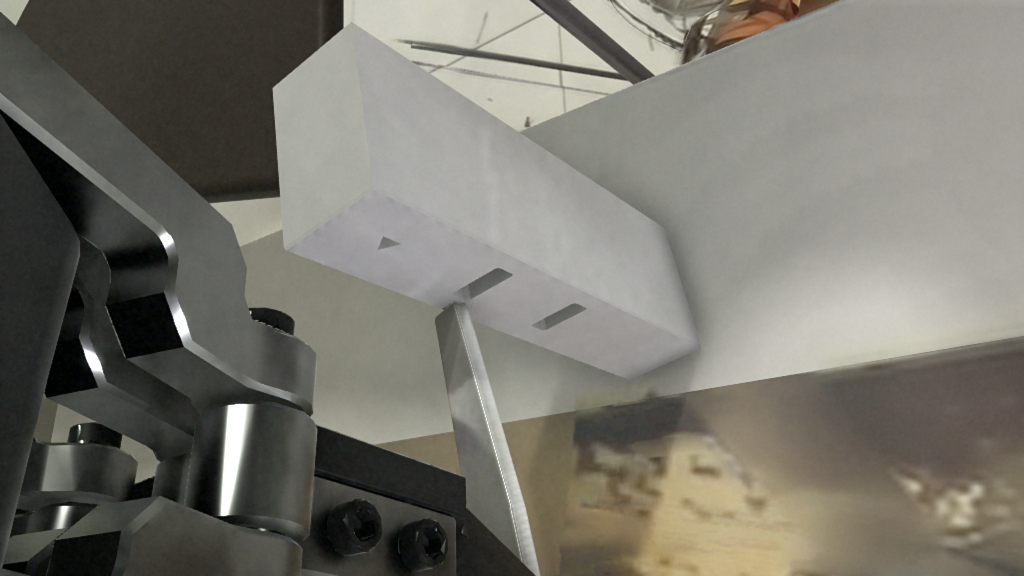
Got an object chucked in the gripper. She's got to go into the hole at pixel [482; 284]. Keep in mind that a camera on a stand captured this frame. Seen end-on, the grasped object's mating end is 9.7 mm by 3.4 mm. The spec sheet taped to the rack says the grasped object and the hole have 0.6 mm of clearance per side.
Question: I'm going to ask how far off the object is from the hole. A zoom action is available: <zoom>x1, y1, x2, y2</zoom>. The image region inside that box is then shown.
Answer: <zoom>320, 190, 600, 470</zoom>
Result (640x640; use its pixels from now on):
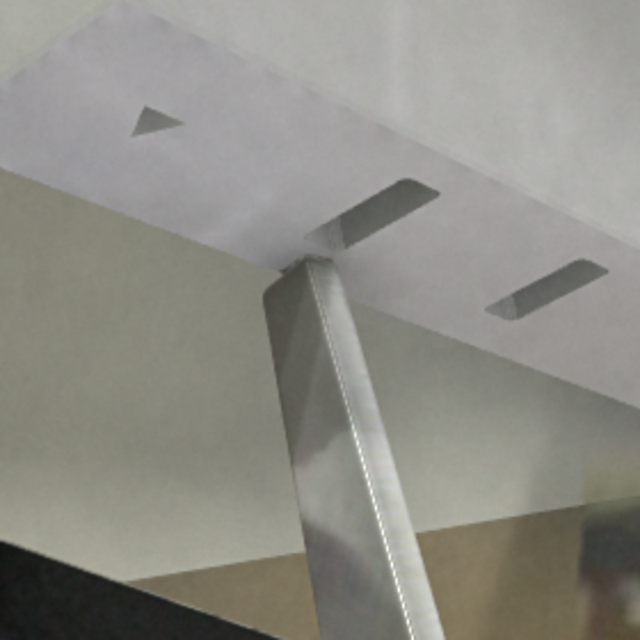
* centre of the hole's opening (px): (371, 215)
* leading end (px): (298, 274)
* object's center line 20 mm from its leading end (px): (347, 499)
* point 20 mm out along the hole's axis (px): (417, 454)
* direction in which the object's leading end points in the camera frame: [-0.22, -0.83, 0.51]
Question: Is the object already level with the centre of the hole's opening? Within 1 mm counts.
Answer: yes
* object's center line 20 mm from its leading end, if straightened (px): (337, 506)
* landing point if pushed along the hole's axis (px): (298, 274)
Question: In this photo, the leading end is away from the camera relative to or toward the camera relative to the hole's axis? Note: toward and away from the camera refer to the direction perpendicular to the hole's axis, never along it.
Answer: away
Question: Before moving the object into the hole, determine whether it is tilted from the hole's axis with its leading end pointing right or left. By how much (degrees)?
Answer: 2.5° left
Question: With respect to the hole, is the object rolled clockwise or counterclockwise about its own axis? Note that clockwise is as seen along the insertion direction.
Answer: counterclockwise
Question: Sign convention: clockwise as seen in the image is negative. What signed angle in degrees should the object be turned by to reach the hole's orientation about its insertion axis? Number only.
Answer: -11.0
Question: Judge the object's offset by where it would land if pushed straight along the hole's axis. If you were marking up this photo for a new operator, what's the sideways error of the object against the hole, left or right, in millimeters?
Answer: Left, 6.5 mm
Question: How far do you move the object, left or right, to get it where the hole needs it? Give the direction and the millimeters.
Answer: 6.5 mm right
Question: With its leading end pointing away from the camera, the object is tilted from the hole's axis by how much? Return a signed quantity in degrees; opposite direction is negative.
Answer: 3.0
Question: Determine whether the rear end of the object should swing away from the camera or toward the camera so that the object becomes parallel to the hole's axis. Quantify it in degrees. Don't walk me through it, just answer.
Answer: 3.0° away
